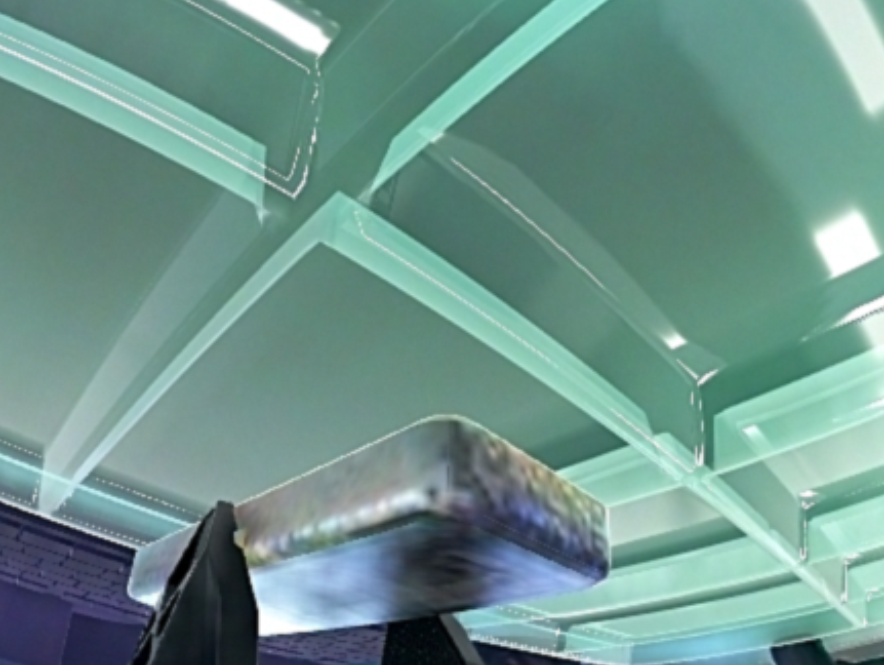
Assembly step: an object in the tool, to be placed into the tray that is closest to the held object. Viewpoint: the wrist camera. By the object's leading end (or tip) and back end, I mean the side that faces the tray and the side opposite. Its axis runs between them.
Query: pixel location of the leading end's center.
(321, 534)

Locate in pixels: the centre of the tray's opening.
(282, 507)

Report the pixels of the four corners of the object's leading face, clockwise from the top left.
(135, 546), (450, 398), (613, 502), (267, 589)

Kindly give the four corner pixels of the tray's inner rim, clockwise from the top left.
(316, 239), (677, 480), (273, 585), (49, 513)

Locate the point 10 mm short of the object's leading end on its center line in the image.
(315, 579)

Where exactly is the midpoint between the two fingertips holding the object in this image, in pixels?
(317, 540)

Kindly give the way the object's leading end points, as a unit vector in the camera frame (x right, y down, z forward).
[0.13, -0.87, 0.48]

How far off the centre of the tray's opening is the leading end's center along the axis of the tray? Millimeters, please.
7 mm

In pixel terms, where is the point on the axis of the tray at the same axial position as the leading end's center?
(277, 536)

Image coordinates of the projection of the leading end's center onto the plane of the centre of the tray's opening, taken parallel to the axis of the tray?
(325, 504)

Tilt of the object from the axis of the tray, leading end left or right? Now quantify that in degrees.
0.1 degrees right

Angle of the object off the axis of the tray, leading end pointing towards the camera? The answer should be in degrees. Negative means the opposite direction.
-1.5

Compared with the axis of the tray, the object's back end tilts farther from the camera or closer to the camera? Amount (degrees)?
1.5 degrees closer

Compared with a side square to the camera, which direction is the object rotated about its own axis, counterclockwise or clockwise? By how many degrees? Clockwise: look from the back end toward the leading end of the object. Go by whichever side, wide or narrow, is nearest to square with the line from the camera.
34.5 degrees clockwise

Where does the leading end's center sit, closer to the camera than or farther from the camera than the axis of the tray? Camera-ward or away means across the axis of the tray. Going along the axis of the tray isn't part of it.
closer

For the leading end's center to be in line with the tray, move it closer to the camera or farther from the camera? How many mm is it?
6 mm farther

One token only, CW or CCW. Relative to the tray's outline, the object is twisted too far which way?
CW
